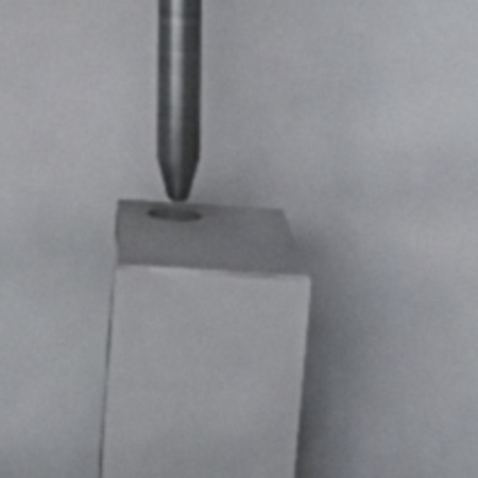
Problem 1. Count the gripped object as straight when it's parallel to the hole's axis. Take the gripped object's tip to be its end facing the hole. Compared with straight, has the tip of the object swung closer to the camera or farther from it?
closer
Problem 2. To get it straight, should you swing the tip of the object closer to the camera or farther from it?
farther
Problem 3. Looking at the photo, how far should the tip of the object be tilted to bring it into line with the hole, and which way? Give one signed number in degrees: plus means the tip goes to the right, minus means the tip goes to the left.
-4°
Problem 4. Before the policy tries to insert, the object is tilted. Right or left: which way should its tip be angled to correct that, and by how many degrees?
Left, 4 degrees
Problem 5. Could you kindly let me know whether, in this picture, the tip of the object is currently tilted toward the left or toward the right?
The tip is tilted toward the right.
